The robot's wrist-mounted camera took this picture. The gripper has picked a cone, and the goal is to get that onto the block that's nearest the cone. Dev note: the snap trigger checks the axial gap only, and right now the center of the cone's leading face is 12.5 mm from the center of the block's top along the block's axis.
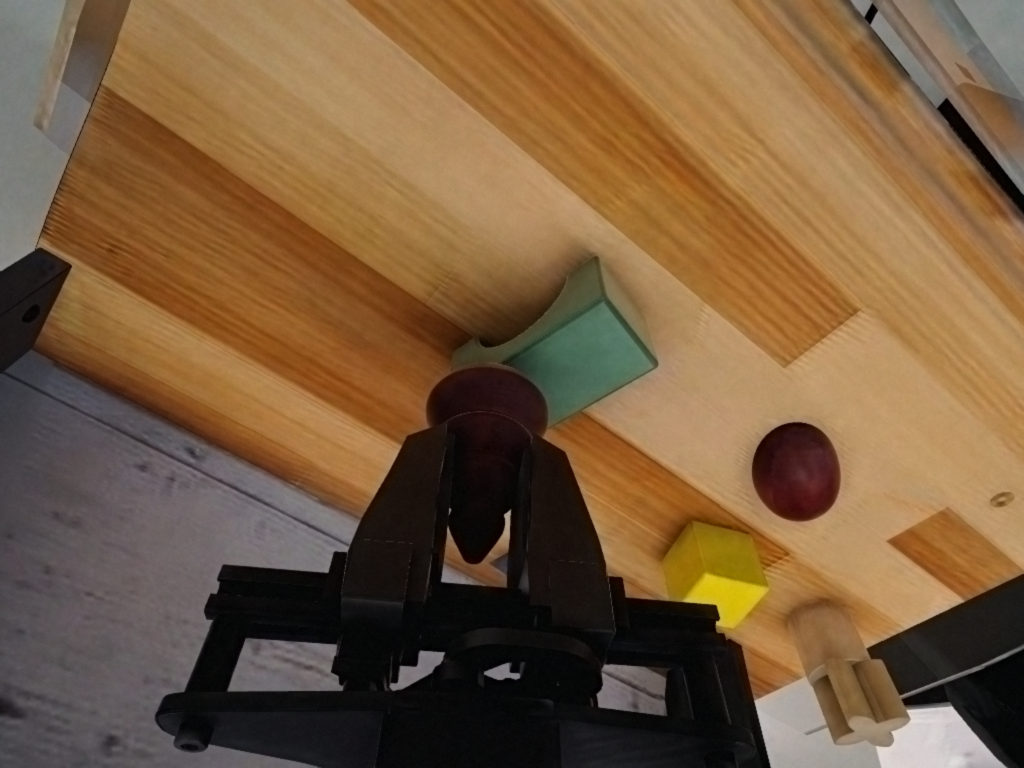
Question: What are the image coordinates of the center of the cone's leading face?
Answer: (488, 399)
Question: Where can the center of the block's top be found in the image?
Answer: (548, 384)
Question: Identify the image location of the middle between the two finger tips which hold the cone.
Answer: (482, 460)
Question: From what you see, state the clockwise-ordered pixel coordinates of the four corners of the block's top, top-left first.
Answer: (441, 401), (605, 295), (661, 367), (501, 458)
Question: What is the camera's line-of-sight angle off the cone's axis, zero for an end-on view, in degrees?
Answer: 44°
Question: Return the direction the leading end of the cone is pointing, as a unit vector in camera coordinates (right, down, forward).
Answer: [0.04, -0.68, 0.73]
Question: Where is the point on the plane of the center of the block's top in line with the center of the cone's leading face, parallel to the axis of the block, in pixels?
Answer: (491, 374)
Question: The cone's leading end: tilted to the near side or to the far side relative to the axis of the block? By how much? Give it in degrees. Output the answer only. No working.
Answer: Near side, 7°
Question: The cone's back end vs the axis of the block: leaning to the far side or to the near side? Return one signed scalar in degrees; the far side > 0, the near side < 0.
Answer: 7
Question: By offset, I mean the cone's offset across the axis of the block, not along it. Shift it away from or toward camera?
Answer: Away
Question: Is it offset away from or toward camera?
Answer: Toward
